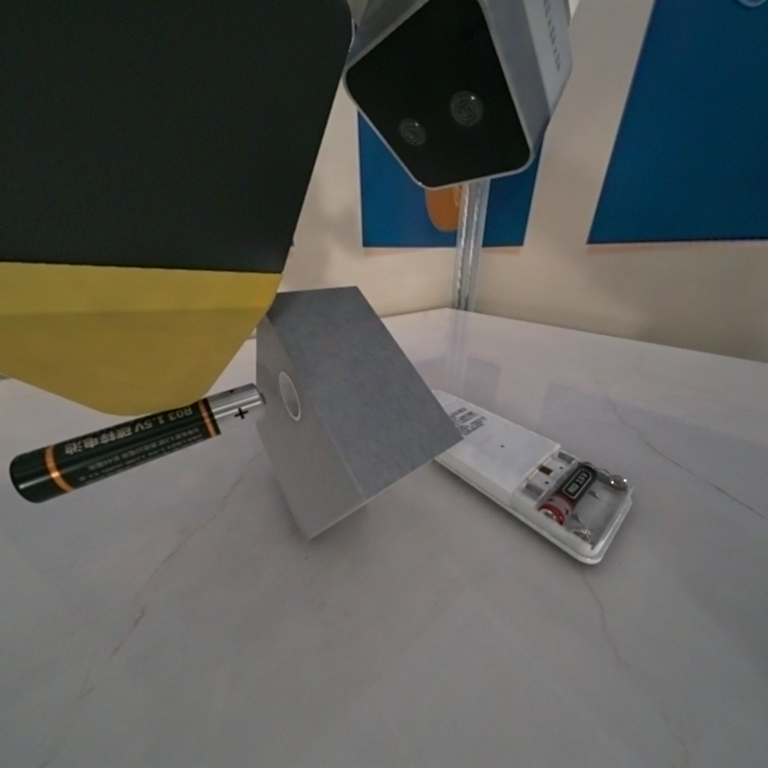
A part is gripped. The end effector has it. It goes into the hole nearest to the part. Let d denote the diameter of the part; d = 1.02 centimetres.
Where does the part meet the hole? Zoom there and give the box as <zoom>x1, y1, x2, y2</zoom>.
<zoom>100, 280, 340, 520</zoom>
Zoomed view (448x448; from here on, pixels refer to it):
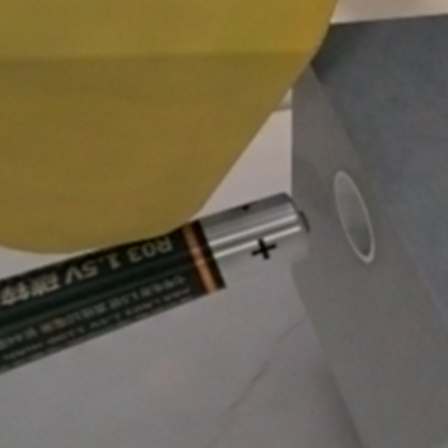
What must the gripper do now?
Tilt the part's back end 3° toward the top of the picture, pivoting on its leading end. Shift the part 1.5 mm toward the bottom of the picture and 3.0 mm nearer to the camera. Then guide it straight in.
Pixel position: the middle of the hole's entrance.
(353, 217)
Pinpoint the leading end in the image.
(306, 220)
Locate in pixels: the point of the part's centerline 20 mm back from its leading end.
(147, 275)
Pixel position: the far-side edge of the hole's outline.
(342, 220)
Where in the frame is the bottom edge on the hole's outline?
(366, 256)
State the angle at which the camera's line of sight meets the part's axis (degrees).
81
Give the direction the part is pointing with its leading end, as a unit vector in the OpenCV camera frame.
[0.78, -0.32, 0.53]
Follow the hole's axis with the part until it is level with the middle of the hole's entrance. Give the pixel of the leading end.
(345, 209)
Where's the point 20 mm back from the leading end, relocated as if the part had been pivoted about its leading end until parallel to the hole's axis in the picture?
(144, 268)
